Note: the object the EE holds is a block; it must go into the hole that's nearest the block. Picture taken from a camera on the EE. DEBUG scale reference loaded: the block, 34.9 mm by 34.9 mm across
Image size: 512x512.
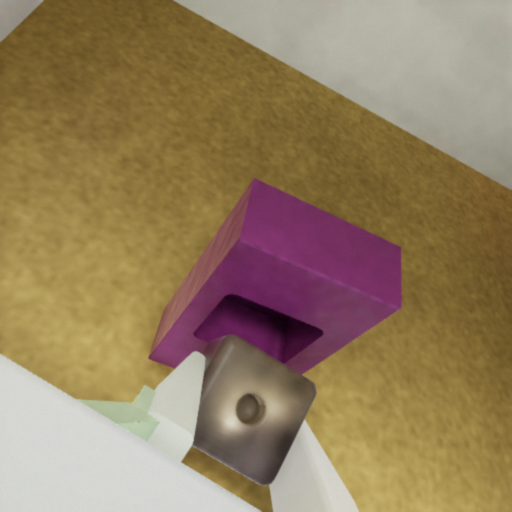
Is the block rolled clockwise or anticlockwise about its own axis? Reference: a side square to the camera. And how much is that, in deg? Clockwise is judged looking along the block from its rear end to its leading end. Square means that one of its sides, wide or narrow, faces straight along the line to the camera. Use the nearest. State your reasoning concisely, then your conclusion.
Across its leading end, its midline runs from [221, 333] to [303, 384]
Square to the camera, that would run from [220, 335] to [306, 383]
So it's rolled about 13° clockwise
Final answer: clockwise, 13 degrees
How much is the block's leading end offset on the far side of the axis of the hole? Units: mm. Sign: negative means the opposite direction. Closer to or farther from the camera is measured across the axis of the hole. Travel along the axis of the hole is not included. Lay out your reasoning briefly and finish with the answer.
Leading end at [263, 359], hole at [255, 333]
Gap along the axis ≈ 9.1 mm
Pushed straight in, it lands at [267, 336]
Its miss has a component of 0.1 px further from the camera
Scale that way ≈ 1.39 px/mm
Offset = 0.1 / 1.39 = 0.1 mm
Final answer: 0.1
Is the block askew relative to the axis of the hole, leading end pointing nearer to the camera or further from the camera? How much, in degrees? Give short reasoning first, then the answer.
If it were straight, the block would be seen about 63° from end-on
It's seen about 81° from end-on
Its rear end leans 81 - 63 = 18° further from the camera, so its leading end points nearer to the camera
Final answer: nearer, 18 degrees
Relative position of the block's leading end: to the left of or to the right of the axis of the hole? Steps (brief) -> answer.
Leading end at [263, 359], hole at [255, 333]
Gap along the axis ≈ 9.1 mm
Pushed straight in, it lands at [267, 336]
Its miss has a component of 11.7 px to the right
Scale that way ≈ 2.82 px/mm
Offset = 11.7 / 2.82 = 4.1 mm
Final answer: right
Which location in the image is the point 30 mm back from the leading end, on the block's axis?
[219, 440]
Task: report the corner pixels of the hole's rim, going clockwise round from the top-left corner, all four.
[228, 291], [327, 331], [277, 368], [190, 335]
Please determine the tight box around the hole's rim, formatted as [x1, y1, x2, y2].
[190, 291, 327, 368]
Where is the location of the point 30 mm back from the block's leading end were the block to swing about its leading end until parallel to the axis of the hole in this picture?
[247, 446]
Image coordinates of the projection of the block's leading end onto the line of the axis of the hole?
[251, 356]
